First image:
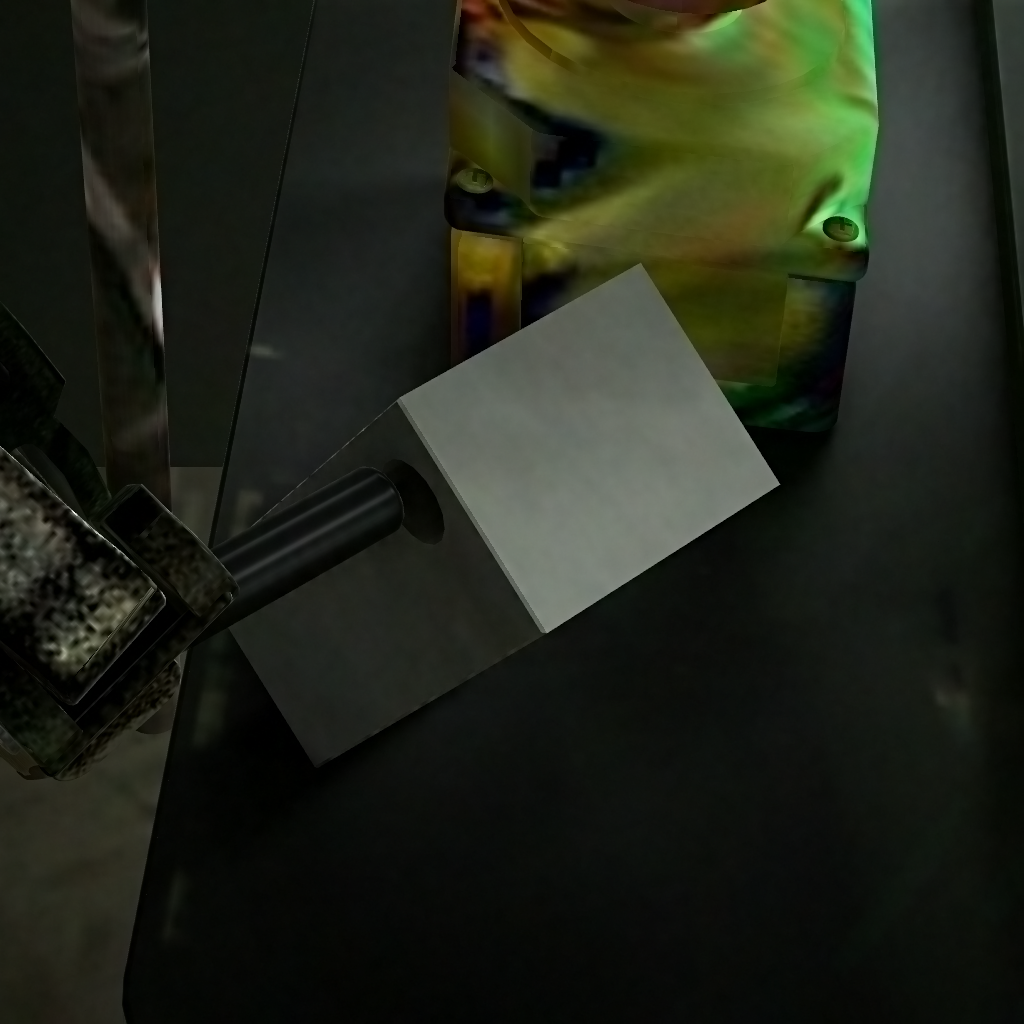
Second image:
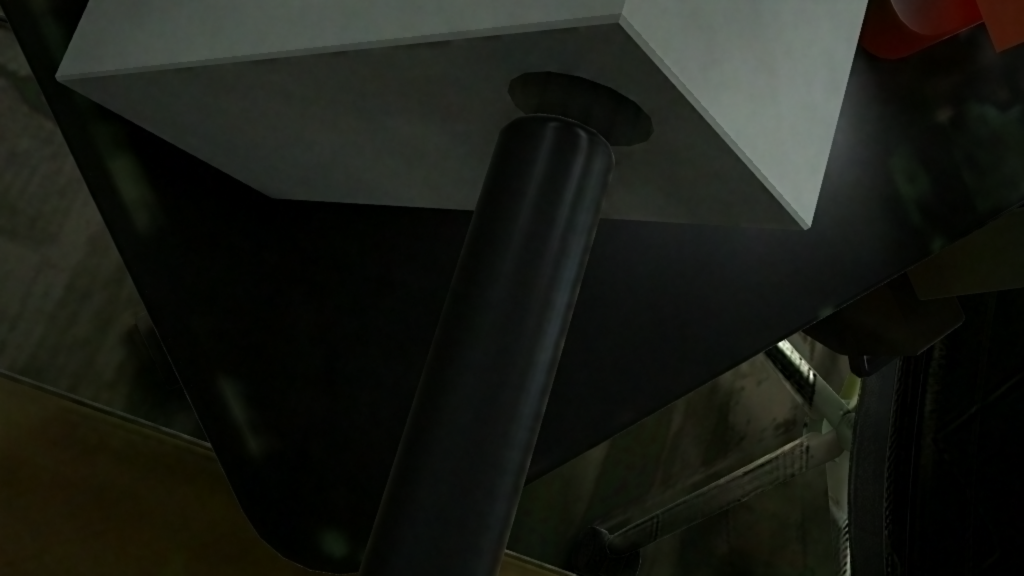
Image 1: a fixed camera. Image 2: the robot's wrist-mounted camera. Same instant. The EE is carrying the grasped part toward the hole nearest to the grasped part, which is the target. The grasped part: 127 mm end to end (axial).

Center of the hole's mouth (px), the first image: (412, 501)
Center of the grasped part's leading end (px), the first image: (385, 495)
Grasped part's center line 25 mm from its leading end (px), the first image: (251, 570)
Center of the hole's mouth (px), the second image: (580, 111)
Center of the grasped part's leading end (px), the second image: (561, 134)
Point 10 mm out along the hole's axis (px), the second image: (548, 209)
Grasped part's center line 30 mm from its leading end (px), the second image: (463, 462)
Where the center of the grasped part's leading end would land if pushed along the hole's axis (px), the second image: (574, 95)
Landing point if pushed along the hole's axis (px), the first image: (405, 483)
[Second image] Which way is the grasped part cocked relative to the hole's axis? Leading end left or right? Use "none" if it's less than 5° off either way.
none
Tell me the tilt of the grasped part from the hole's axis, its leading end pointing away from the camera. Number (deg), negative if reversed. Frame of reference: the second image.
2
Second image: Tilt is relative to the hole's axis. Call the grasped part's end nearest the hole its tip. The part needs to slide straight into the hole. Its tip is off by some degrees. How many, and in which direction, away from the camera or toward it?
2 degrees, away from the camera.
